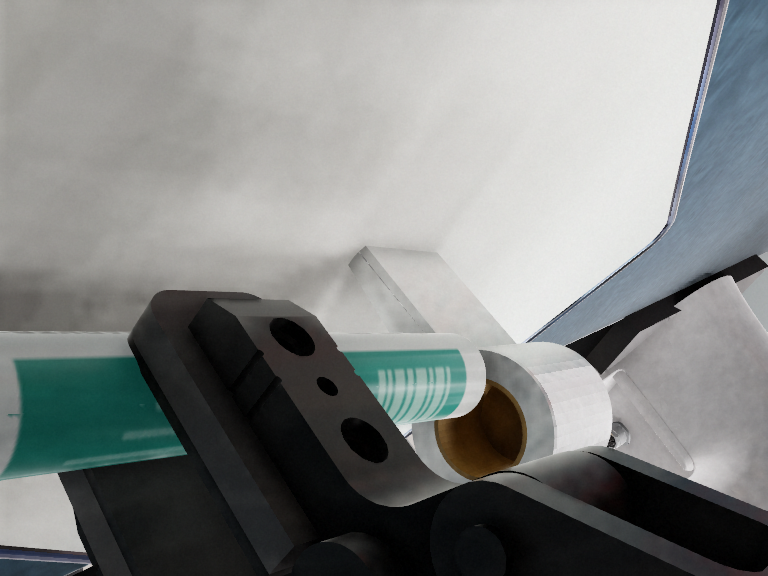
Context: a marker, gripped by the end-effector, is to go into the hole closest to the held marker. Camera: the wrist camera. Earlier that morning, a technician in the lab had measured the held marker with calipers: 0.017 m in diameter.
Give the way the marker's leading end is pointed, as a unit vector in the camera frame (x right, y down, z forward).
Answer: [0.62, 0.05, 0.79]
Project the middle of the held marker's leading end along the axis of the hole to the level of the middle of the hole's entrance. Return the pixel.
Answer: (470, 372)
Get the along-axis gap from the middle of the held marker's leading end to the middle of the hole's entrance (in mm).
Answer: 8 mm
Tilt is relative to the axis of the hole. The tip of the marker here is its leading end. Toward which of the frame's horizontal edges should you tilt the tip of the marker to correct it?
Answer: Toward the top edge
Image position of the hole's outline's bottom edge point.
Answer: (489, 477)
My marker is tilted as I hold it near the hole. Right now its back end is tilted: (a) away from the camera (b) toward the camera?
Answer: a
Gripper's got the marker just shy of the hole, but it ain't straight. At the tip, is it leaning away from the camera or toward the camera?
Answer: Toward
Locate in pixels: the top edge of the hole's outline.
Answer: (468, 383)
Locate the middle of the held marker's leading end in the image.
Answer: (451, 375)
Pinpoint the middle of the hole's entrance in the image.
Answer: (479, 429)
